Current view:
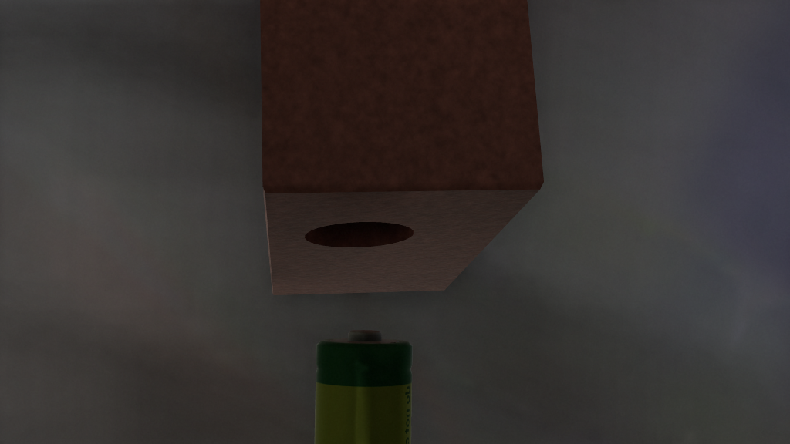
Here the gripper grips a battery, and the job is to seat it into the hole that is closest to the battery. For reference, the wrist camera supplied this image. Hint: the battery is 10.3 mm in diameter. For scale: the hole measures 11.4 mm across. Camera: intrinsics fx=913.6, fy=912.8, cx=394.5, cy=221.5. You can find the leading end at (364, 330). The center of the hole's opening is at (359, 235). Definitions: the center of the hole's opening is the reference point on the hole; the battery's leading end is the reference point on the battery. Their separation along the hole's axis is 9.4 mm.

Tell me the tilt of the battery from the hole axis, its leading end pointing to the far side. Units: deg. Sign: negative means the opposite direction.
-11

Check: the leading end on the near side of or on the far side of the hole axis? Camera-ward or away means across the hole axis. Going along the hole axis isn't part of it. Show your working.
Leading end at (364, 330), hole at (359, 235)
Gap along the axis ≈ 9.4 mm
Pushed straight in, it lands at (361, 245)
Its miss has a component of 10.1 px to the far side
Scale that way ≈ 2.1 px/mm
Offset = 10.1 / 2.1 = 4.8 mm
=> Far side

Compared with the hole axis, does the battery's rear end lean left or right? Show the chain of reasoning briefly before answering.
Leading end at (364, 330)
10 mm back along its center line: (363, 425)
If it were straight, that would be at (368, 426)
The difference has a component of 5.5 px left
At about 9.48 px/mm, that's 5.5 / 9.48 = 0.6 mm
Its rear end leans asin(0.6 / 10) = 3° that way, so its leading end points right
=> Left
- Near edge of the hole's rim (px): (358, 222)
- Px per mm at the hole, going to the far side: 2.2
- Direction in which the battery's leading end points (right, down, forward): [0.02, -1.00, 0.06]
